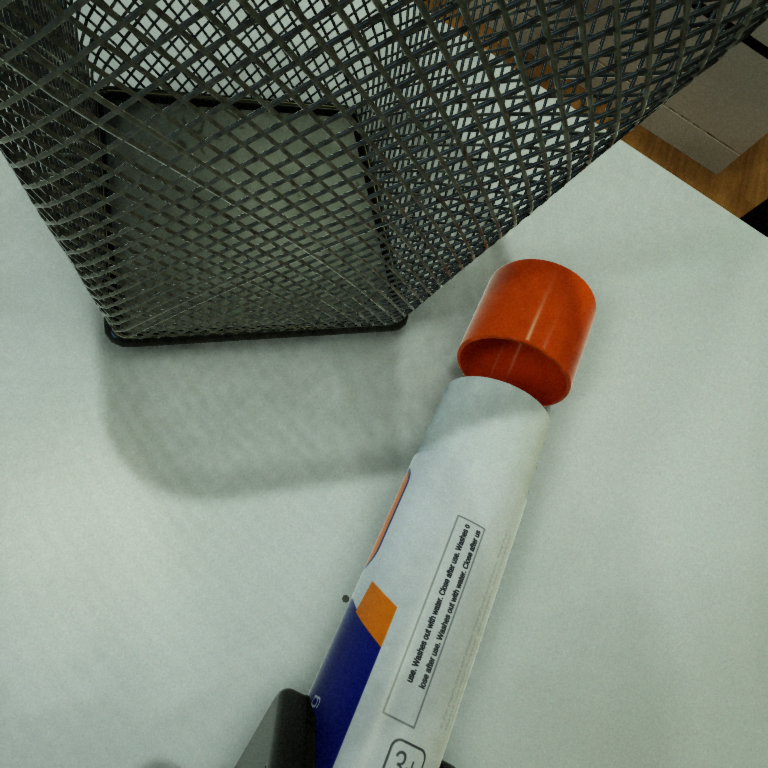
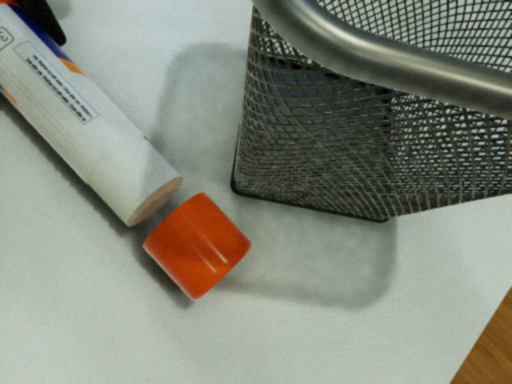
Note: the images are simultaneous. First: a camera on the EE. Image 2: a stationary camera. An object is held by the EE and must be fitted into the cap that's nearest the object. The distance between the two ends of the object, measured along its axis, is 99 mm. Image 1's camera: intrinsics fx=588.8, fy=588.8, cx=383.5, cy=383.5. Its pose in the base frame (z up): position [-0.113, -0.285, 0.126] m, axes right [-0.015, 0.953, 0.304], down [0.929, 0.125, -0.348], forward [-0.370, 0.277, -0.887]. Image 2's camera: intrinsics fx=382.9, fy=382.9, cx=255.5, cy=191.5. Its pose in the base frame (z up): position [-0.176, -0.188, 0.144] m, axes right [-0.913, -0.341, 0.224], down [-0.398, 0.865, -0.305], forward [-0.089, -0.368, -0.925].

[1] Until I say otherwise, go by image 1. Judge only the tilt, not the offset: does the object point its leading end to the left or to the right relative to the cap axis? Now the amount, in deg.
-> 0°
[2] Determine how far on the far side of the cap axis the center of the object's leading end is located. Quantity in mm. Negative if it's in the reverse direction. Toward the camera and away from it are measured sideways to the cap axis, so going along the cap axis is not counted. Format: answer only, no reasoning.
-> +1.7
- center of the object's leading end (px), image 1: (495, 409)
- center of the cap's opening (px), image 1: (511, 373)
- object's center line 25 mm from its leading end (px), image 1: (458, 506)
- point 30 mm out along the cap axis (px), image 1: (467, 485)
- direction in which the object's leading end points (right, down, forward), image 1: [0.40, -0.80, 0.45]
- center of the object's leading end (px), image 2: (155, 201)
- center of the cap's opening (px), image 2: (174, 219)
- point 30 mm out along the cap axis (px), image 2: (116, 156)
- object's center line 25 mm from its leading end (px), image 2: (107, 150)
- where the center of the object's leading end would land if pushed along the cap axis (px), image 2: (174, 221)
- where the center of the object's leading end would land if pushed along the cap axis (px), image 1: (508, 376)
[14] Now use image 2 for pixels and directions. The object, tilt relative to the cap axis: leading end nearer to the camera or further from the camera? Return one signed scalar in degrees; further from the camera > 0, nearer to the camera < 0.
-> 0
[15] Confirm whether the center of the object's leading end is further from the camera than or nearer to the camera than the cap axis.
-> further
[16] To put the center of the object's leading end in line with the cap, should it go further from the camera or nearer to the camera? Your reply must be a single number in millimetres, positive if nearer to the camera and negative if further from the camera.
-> +1.6
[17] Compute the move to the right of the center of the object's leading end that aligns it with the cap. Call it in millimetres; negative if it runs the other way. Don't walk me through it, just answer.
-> +0.5
